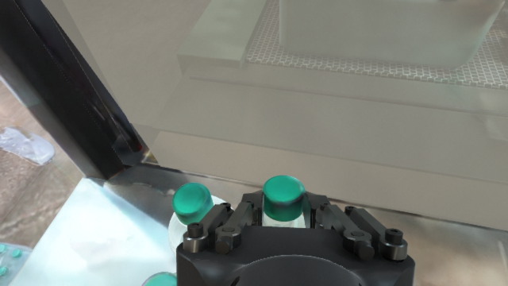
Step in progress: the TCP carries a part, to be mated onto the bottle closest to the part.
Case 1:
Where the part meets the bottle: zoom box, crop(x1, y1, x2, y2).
crop(230, 140, 330, 240)
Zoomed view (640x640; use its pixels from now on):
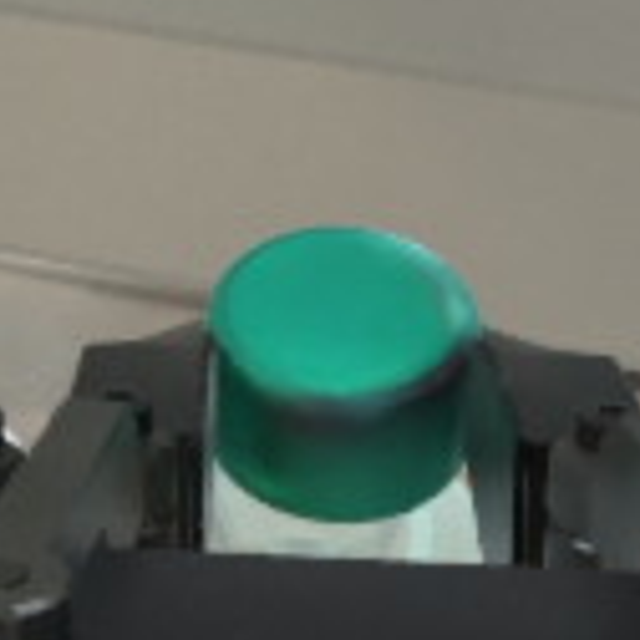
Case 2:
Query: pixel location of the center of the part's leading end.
(336, 421)
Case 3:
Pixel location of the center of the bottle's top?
(301, 461)
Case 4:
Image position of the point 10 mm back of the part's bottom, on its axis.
(340, 358)
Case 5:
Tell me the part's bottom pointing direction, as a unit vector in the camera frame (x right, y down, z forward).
[0.01, 0.81, 0.58]
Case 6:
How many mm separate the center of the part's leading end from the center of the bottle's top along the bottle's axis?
6.1 mm
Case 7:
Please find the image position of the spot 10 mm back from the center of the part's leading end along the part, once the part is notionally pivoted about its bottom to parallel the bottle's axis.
(338, 378)
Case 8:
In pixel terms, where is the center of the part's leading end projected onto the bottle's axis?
(301, 436)
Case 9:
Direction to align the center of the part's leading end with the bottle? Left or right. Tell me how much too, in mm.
3.9 mm left
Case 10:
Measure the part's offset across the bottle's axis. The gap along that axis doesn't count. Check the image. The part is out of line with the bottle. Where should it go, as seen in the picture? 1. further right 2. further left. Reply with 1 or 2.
2
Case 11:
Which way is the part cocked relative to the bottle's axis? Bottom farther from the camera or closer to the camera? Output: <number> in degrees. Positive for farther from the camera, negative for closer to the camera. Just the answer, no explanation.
-15
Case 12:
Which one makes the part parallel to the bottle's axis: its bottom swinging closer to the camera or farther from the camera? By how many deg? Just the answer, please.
15° farther
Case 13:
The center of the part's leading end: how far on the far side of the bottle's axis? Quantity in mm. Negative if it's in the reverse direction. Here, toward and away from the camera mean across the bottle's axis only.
+2.1
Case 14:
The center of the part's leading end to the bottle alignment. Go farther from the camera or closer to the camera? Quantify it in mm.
2.1 mm closer
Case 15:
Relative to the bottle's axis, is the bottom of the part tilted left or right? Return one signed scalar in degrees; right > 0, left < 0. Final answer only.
-1
